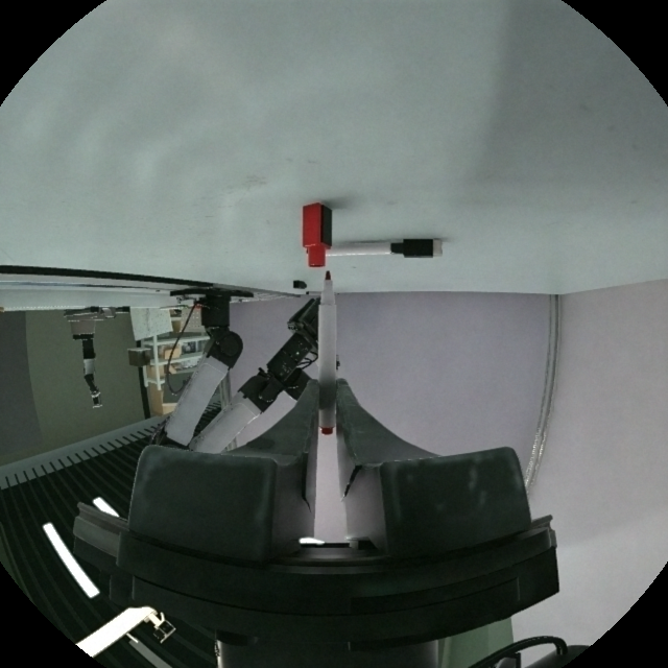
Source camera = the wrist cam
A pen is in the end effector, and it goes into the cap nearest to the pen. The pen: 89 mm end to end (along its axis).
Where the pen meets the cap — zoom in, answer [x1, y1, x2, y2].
[280, 240, 390, 350]
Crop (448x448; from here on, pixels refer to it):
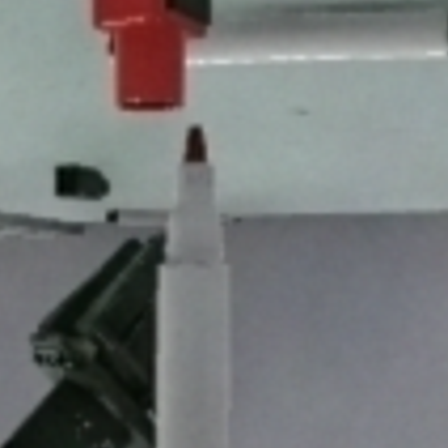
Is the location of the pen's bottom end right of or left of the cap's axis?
Right
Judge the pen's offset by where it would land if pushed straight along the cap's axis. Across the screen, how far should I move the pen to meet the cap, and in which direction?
6 mm to the left
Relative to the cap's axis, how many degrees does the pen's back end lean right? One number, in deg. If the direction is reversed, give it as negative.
-1
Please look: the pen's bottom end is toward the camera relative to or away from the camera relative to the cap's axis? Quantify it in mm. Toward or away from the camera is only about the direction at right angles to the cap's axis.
Unclear from this view: probably between 11 mm toward and 2 mm away. I'd look again from closer, or from another side.
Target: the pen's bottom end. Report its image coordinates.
(195, 125)
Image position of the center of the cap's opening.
(149, 106)
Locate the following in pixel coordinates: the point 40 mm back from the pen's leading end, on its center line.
(193, 435)
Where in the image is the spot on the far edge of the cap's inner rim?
(150, 111)
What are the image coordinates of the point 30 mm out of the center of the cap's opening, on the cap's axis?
(151, 339)
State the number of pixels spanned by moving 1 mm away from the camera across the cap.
1.4
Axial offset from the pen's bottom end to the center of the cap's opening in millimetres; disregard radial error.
2 mm
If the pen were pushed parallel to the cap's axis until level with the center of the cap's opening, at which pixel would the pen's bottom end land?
(195, 106)
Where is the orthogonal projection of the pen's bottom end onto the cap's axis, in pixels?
(149, 125)
